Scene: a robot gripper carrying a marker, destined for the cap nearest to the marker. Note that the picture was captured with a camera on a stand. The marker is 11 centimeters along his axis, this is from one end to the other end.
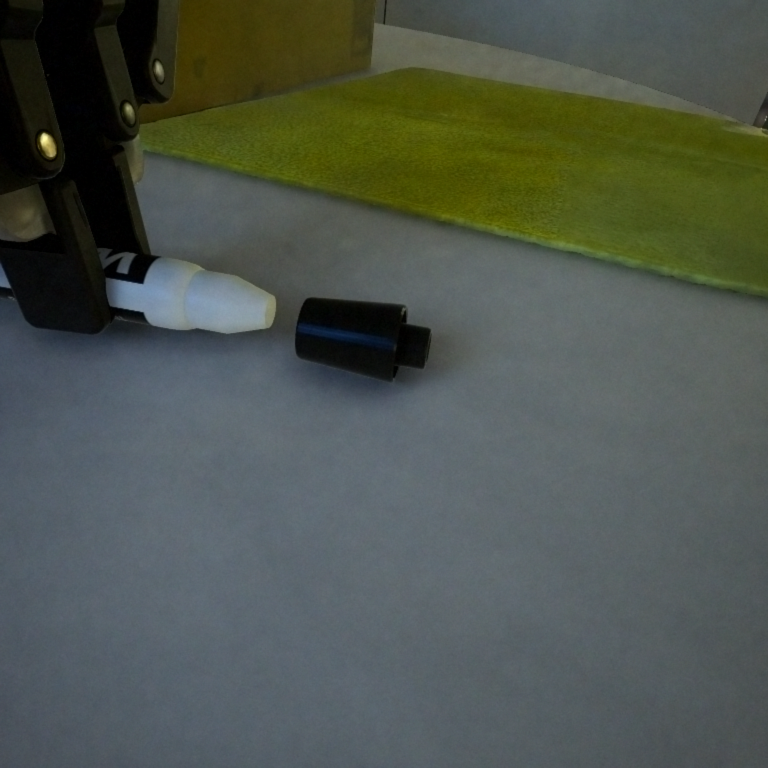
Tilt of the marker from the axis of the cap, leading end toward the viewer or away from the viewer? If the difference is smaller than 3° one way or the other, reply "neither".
neither
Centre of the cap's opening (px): [305, 328]
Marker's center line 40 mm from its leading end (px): [117, 283]
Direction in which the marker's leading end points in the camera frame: [0.98, 0.19, -0.09]
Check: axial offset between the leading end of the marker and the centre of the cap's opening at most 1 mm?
No
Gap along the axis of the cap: 9.4 mm
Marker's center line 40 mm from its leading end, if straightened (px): [118, 286]
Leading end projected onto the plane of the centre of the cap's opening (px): [307, 318]
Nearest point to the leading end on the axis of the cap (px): [268, 322]
